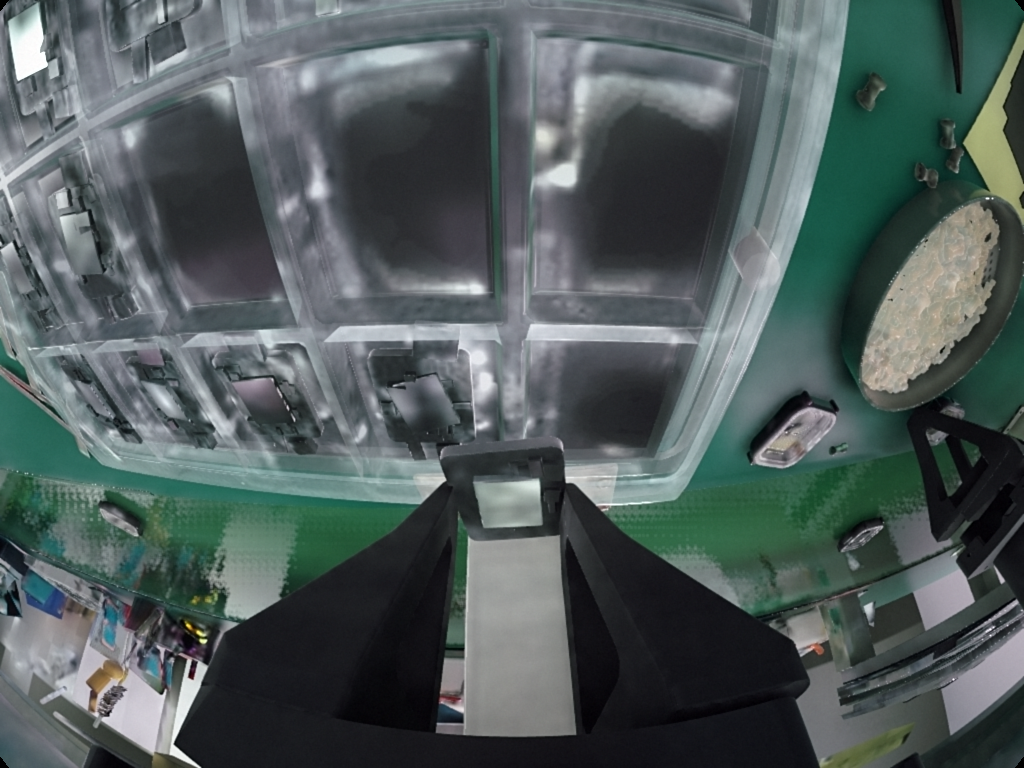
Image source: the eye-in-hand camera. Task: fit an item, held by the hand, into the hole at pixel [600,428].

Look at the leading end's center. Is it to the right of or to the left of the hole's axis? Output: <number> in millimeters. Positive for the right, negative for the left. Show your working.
Leading end at (510, 491), hole at (600, 428)
Gap along the axis ≈ 20.0 mm
Pushed straight in, it lands at (510, 432)
Its miss has a component of 90.9 px to the left
Scale that way ≈ 3.45 px/mm
Offset = 90.9 / 3.45 = 26.3 mm
Answer: -26.3
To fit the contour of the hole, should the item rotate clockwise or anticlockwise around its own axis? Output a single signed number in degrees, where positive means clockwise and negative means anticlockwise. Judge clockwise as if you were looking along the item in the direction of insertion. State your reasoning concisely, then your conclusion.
Across its leading end, its midline runs from (456, 494) to (566, 485)
Matched to the hole, that would run from (455, 489) to (565, 491)
So it's rolled about 9° anticlockwise
Answer: 9
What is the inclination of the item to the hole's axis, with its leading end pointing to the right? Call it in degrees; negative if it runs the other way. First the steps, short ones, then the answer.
Leading end at (510, 491)
10 mm back along its center line: (510, 522)
If it were straight, that would be at (510, 524)
The difference has a component of 0.2 px to the right
At about 4.02 px/mm, that's 0.2 / 4.02 = 0.0 mm
Its tail end leans asin(0.0 / 10) = 0° that way
Answer: 0
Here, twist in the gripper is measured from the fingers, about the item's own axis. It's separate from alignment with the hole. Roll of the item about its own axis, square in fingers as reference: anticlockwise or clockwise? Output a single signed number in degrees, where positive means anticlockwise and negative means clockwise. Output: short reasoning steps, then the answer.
Across its leading end, its midline runs from (456, 494) to (566, 485)
Square in the fingers, that would run from (455, 489) to (565, 491)
So it's rolled about 9° anticlockwise
Answer: 9
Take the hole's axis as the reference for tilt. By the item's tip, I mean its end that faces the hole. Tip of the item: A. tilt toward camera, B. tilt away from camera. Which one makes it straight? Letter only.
A
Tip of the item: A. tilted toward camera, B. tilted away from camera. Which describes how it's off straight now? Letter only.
B
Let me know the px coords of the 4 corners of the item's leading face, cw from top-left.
(438, 446), (561, 434), (569, 525), (471, 532)
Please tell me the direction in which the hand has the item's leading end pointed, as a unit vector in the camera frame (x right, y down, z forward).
[0.00, -0.62, 0.79]
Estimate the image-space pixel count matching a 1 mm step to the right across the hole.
3.4
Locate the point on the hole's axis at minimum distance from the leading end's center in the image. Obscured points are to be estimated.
(610, 485)
